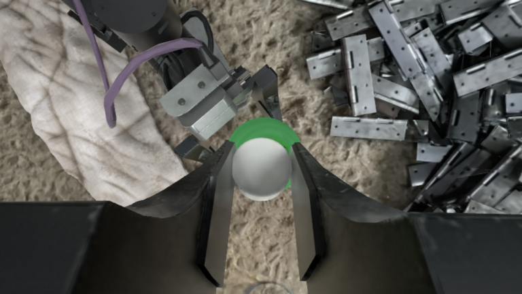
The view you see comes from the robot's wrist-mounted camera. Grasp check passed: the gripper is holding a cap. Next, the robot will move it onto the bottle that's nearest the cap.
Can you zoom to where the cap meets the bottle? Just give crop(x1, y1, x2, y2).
crop(200, 110, 330, 240)
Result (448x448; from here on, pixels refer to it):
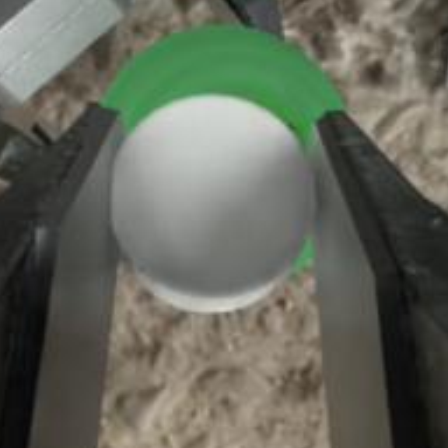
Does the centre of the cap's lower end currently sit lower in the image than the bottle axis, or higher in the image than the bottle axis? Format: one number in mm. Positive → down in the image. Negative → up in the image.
8.0
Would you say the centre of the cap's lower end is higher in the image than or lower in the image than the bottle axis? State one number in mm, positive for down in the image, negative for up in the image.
8.0
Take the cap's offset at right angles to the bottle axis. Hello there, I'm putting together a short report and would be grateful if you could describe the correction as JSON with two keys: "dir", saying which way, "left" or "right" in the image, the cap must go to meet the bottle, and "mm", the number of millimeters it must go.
{"dir": "right", "mm": 6.3}
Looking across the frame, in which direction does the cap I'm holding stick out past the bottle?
To the left.
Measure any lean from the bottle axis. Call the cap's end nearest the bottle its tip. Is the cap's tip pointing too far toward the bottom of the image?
Yes
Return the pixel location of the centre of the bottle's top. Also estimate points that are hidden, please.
[247, 164]
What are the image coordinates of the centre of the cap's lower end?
[210, 216]
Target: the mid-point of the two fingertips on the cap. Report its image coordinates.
[213, 102]
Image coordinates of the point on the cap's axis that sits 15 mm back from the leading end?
[212, 191]
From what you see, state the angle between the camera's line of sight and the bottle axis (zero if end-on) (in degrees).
4°
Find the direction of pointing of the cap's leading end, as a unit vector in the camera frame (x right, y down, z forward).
[-0.02, 0.32, 0.95]
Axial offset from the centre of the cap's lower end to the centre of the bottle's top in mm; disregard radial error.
Unclear from nearly end-on: probably 0 to 10 mm. A look from the side would settle it.
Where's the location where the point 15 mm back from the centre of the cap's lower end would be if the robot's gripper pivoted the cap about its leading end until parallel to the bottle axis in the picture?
[212, 223]
